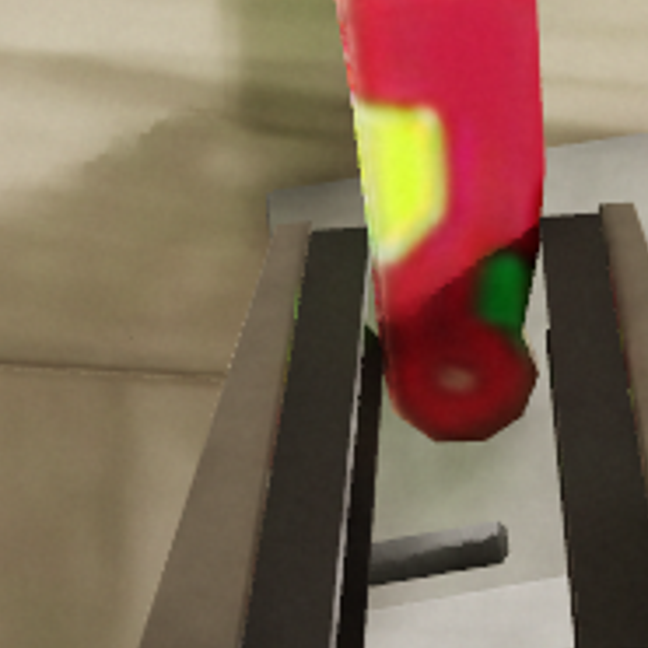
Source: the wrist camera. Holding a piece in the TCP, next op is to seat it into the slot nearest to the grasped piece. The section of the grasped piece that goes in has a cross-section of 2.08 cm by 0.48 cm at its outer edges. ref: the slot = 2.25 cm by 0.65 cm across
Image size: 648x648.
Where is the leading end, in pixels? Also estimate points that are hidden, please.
(466, 435)

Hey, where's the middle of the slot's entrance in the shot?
(431, 554)

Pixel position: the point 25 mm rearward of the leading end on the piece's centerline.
(454, 285)

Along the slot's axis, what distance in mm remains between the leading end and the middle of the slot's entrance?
24.2 mm

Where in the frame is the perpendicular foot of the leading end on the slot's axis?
(420, 461)

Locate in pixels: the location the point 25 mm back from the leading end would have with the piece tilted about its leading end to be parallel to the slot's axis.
(456, 323)

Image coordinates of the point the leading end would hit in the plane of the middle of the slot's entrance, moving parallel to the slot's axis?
(473, 529)

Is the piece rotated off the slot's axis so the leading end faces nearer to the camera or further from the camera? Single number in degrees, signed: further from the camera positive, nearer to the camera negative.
-15

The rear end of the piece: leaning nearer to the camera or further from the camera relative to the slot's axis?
Further

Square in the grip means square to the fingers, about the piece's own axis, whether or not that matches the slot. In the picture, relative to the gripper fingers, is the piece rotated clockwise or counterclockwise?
It's rotated counterclockwise.

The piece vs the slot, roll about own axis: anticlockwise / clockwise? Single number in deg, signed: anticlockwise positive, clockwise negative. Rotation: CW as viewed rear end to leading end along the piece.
-2

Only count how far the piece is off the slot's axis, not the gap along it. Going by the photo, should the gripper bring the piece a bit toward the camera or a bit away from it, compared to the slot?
A bit toward the camera, 3.0 mm.
